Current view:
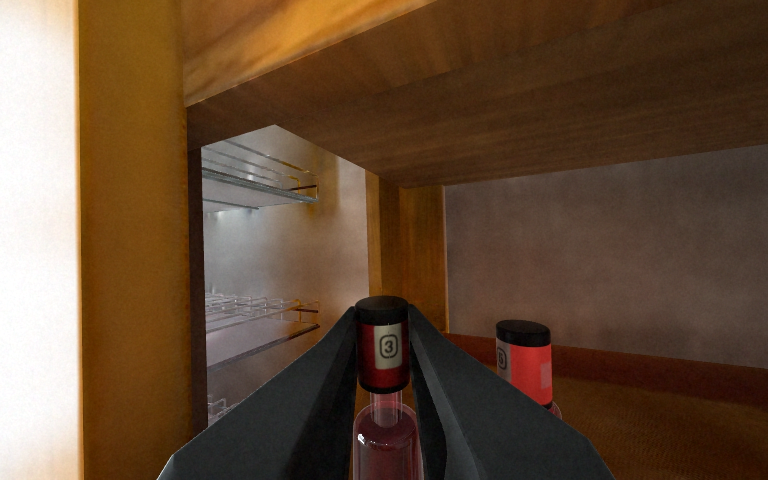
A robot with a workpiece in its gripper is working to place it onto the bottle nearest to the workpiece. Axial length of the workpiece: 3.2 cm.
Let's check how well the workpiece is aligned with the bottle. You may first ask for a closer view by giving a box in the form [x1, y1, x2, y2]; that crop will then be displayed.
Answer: [310, 250, 480, 420]
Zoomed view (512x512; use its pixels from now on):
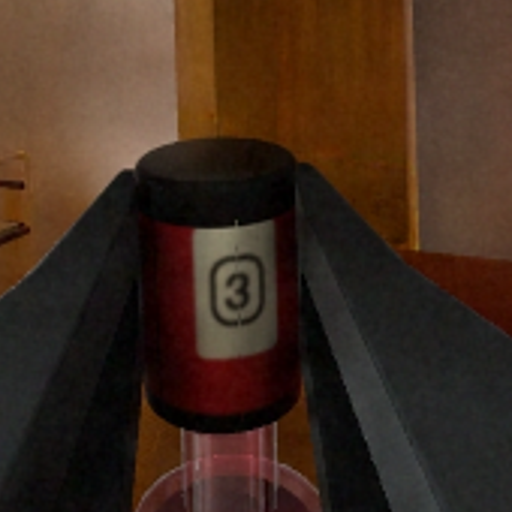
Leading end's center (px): (223, 383)
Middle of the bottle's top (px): (228, 413)
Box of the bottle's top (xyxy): [181, 389, 276, 440]
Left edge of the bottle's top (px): (180, 414)
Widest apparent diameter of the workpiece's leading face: 157 px
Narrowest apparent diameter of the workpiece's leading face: 92 px
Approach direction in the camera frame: [0.03, 1.00, -0.02]
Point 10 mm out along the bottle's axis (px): (226, 339)
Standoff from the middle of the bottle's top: 3.9 mm
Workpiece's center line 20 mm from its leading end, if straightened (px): (219, 237)
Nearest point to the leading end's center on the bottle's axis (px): (227, 384)
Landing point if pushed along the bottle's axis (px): (224, 412)
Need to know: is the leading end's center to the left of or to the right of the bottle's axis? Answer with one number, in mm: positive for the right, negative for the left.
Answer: -0.6
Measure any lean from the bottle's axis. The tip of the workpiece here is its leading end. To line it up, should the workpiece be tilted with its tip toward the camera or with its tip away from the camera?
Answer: Tilt it 5° with its tip toward the camera.
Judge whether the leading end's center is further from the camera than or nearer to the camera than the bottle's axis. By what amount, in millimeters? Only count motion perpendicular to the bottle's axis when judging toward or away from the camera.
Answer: 0.2 mm further
